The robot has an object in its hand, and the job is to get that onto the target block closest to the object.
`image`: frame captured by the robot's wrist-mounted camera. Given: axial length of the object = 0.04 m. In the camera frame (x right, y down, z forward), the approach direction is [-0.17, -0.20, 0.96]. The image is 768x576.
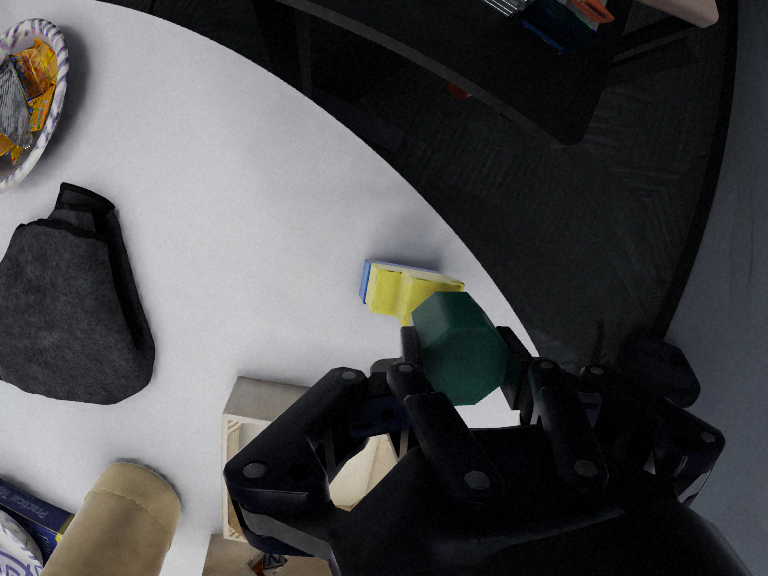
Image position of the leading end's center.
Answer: (447, 326)
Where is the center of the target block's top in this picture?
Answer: (432, 307)
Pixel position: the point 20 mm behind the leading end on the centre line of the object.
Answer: (454, 345)
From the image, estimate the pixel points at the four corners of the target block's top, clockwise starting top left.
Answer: (413, 276), (462, 286), (450, 335), (401, 328)
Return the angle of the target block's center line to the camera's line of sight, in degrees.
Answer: 23
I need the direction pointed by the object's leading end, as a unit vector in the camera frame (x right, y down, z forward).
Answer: [-0.02, -0.33, 0.94]
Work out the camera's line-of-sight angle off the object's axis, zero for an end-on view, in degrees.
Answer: 27
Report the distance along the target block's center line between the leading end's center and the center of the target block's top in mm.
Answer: 32 mm
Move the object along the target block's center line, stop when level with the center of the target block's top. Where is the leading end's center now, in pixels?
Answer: (428, 309)
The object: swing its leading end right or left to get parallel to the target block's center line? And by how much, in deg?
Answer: 9° left
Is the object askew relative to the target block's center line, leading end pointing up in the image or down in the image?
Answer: Up
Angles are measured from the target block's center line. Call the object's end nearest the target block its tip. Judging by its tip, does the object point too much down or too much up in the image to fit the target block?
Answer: up
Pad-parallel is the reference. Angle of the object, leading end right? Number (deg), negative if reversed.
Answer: -1
